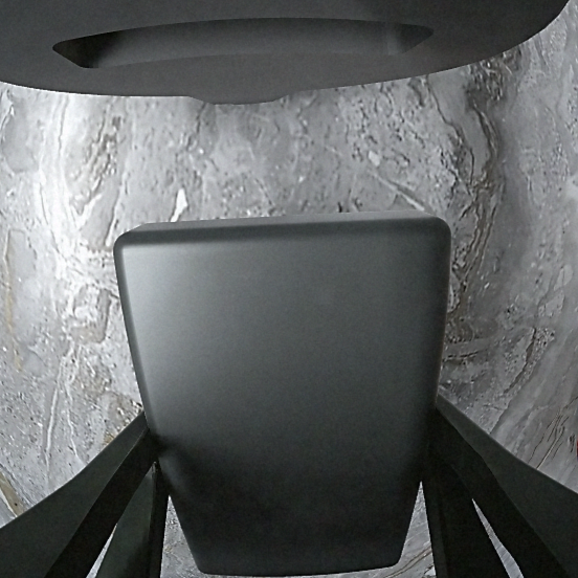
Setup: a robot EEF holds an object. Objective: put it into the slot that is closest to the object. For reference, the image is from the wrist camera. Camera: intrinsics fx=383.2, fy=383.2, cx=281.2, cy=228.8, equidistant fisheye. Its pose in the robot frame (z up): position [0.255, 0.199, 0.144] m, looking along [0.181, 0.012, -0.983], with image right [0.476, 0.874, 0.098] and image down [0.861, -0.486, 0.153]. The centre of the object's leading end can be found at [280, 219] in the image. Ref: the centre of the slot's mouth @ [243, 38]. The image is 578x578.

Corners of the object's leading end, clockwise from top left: [109, 234], [140, 221], [422, 207], [452, 218]
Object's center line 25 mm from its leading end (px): [286, 332]
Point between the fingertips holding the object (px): [291, 427]
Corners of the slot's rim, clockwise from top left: [44, 45], [442, 28], [400, 56], [86, 70]
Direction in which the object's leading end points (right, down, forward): [-0.05, -0.98, -0.17]
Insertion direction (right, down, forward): [-0.05, -0.99, -0.16]
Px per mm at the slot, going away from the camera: 1.8
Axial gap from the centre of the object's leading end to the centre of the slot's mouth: 0.0351 m
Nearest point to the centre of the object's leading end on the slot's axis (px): [252, 226]
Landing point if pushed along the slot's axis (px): [272, 49]
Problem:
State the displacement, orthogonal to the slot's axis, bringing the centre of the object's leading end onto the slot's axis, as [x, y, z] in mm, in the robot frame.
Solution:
[-2.5, -5.3, 7.7]
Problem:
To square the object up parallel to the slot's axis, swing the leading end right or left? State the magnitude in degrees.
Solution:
0°
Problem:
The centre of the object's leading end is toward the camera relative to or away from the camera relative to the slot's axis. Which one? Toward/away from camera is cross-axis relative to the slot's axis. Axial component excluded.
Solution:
Away
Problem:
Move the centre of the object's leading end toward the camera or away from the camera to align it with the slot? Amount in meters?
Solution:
0.0080 m toward
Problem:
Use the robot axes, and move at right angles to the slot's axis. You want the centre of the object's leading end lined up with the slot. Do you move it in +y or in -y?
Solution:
-y
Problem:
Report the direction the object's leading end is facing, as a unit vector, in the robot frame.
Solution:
[-0.90, 0.43, 0.01]
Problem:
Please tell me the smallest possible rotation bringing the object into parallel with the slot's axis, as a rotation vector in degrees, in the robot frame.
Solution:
[0, -1, 0]
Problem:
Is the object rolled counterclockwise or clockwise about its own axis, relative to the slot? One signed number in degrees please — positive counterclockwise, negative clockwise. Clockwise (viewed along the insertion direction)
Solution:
6
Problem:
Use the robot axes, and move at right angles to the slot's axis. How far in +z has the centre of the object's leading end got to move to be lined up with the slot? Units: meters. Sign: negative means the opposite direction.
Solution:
0.0077
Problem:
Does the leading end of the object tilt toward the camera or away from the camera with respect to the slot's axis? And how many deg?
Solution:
1° toward
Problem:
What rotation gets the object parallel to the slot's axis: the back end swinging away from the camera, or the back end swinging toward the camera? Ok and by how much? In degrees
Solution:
1° toward
